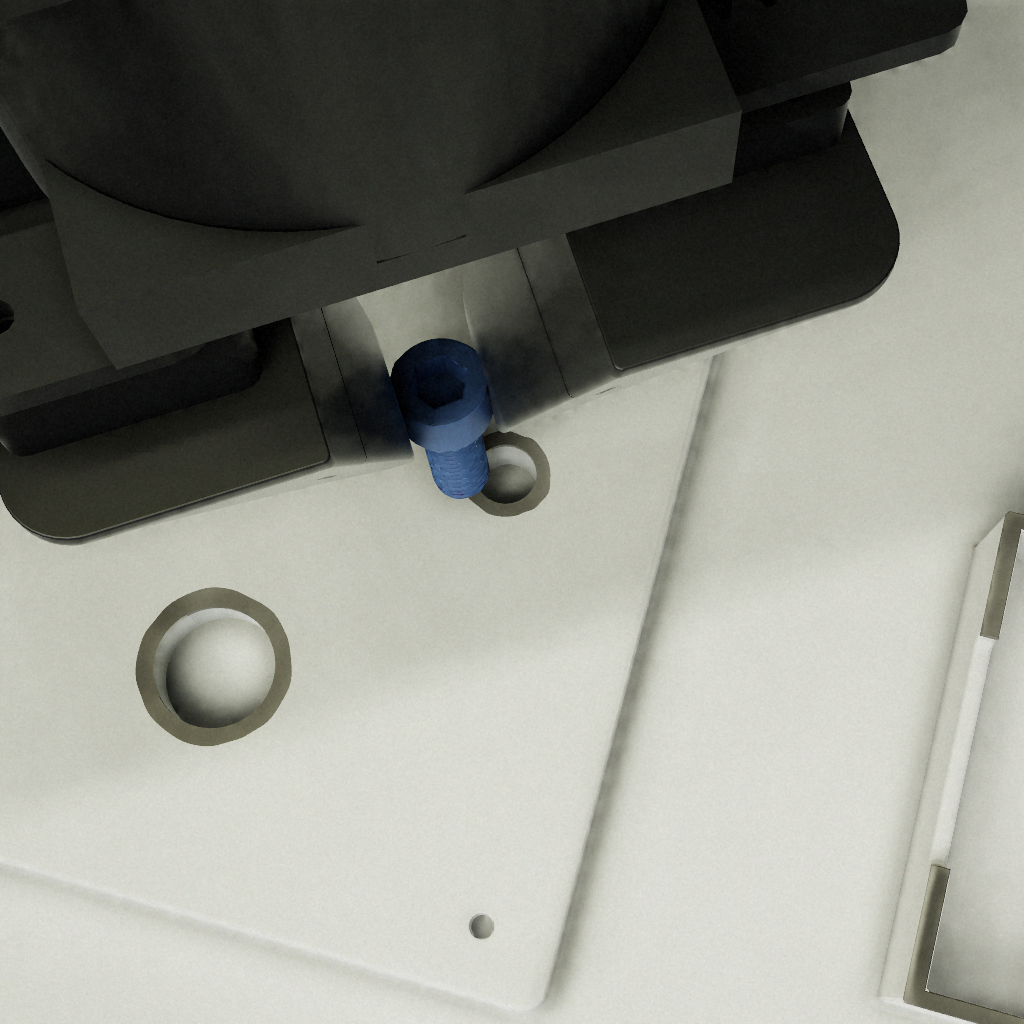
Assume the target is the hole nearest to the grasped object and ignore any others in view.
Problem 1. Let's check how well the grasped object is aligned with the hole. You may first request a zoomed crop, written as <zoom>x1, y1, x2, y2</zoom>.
<zoom>370, 320, 630, 580</zoom>
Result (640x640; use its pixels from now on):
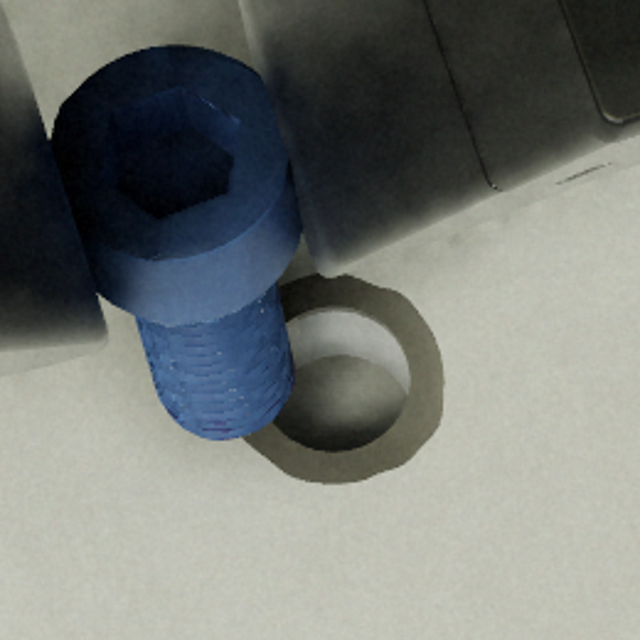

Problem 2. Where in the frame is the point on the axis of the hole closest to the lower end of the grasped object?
(333, 374)

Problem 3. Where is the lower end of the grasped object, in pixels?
(224, 375)

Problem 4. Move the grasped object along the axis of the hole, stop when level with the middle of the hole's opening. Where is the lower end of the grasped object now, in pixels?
(225, 380)

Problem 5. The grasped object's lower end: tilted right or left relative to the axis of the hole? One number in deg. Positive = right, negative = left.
1.0

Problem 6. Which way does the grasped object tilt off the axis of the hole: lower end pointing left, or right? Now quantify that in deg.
1.0° right

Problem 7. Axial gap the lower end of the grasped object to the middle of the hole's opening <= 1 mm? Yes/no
yes

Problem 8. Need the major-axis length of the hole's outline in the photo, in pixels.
152

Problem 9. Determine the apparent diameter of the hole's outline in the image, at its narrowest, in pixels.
145

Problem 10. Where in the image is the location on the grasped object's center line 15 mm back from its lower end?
(196, 262)

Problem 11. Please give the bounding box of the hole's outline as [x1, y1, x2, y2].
[258, 306, 410, 451]

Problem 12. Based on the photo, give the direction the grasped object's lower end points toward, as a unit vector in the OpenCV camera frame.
[0.07, 0.39, 0.92]

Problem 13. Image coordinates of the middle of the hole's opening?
(334, 378)

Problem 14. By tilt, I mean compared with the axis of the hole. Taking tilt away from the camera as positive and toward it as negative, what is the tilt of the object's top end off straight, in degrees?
+8.2°

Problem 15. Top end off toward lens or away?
away

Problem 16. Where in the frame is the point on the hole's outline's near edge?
(347, 451)

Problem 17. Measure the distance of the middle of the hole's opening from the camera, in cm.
24.5 cm

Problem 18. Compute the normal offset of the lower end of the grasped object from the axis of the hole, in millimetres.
6.3
